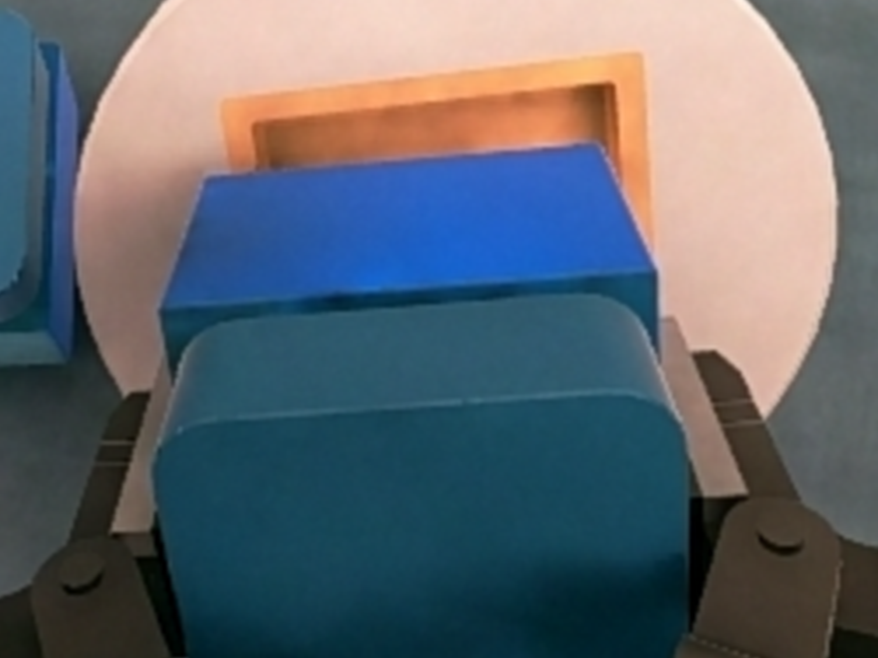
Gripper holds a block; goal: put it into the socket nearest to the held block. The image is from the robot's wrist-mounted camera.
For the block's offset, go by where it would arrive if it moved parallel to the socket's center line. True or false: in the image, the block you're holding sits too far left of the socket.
True

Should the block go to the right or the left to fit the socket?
It should go to the right.
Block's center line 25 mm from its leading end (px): (422, 430)
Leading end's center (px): (417, 330)
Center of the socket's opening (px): (449, 263)
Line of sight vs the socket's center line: 30°
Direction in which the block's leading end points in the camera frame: [0.03, -0.35, 0.94]
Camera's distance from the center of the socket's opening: 20.3 cm
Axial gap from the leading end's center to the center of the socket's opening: 20.6 mm

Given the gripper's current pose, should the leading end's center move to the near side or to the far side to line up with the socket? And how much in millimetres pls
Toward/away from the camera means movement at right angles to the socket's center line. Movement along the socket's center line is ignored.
Near side, 0.4 mm

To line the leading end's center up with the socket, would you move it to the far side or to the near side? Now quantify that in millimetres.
Near side, 0.4 mm
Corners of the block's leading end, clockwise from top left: (201, 176), (603, 141), (614, 471), (256, 495)

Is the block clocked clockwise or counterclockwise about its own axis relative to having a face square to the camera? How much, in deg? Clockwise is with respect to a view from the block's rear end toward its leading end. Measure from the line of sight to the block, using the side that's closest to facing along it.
Counterclockwise, 3°

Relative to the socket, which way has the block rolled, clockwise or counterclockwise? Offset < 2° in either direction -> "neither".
neither
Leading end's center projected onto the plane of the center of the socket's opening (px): (414, 267)

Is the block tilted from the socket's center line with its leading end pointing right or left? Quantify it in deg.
0°
